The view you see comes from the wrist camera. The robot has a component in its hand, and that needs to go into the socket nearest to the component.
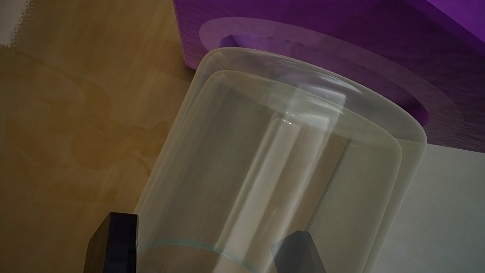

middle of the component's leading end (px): [305, 96]
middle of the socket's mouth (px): [309, 89]
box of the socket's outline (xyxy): [219, 34, 428, 129]
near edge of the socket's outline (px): [327, 51]
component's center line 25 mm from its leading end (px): [278, 158]
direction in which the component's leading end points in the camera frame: [0.40, -0.92, -0.04]
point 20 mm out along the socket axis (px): [290, 133]
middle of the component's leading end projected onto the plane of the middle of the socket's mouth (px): [312, 81]
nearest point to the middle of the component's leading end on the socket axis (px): [304, 102]
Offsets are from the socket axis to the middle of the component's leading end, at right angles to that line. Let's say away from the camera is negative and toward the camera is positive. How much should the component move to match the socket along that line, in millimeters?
-12.2 mm
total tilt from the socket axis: 0°
